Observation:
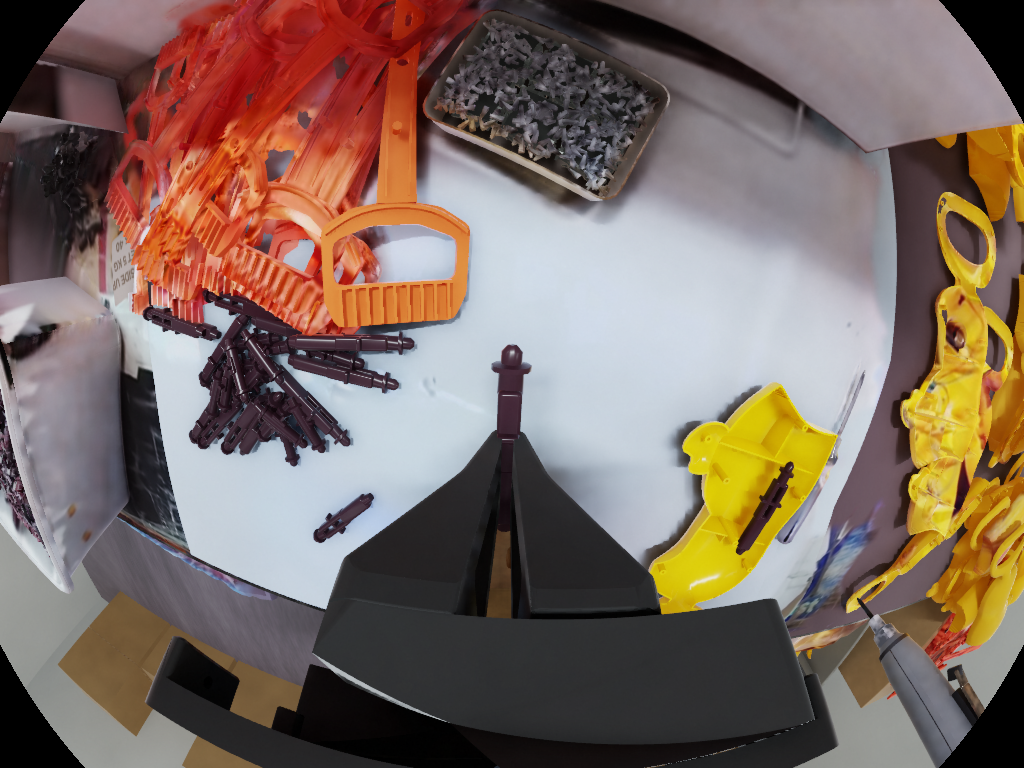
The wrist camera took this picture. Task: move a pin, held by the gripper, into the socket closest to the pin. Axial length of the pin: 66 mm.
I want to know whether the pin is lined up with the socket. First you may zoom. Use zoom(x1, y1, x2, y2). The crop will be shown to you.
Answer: zoom(430, 430, 600, 600)
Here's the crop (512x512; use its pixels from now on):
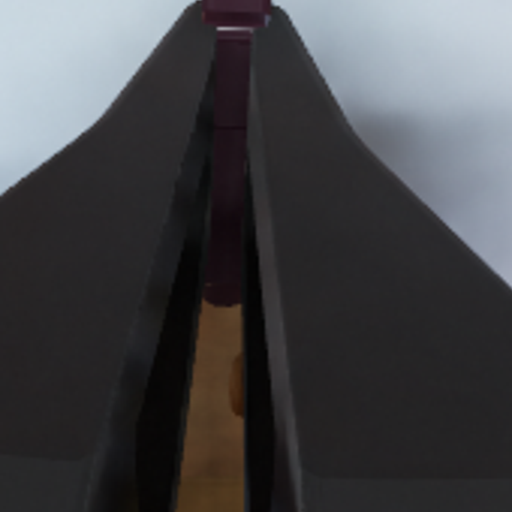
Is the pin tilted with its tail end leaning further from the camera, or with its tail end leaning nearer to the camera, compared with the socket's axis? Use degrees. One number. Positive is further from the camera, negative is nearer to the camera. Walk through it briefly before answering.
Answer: If it were straight, the pin would be seen about 51° from end-on
It's seen about 50° from end-on
Its tail end leans 51 - 50 = 1° nearer to the camera, so its leading end points further from the camera
=> -1
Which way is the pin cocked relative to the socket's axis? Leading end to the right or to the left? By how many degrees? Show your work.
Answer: Leading end at (224,294)
30 mm back along its center line: (233,76)
If it were straight, that would be at (206,74)
The difference has a component of 27.5 px to the right
At about 9.45 px/mm, that's 27.5 / 9.45 = 2.9 mm
Its tail end leans asin(2.9 / 30) = 6° that way, so its leading end points to the left
=> 6 deg left
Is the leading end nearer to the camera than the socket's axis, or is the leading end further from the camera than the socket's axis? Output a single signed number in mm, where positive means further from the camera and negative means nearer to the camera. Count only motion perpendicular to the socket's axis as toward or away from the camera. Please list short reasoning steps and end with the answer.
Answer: Leading end at (224,294), socket at (270,383)
Gap along the axis ≈ 14.9 mm
Pushed straight in, it lands at (232,384)
Its miss has a component of 1.4 px further from the camera
Scale that way ≈ 5.32 px/mm
Offset = 1.4 / 5.32 = 0.3 mm
=> 0.3
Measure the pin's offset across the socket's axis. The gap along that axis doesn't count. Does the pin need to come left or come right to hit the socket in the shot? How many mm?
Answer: Right, 4.7 mm
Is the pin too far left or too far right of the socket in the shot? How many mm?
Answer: Left, 4.7 mm
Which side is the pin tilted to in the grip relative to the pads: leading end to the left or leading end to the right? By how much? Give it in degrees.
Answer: 0 deg
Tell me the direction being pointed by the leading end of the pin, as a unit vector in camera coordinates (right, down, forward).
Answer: [-0.04, 0.94, 0.33]
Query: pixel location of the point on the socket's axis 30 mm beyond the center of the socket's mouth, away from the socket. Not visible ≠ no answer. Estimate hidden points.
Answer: (257,189)
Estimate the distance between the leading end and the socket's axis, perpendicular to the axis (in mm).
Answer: 4.7
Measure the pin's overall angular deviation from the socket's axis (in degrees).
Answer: 6
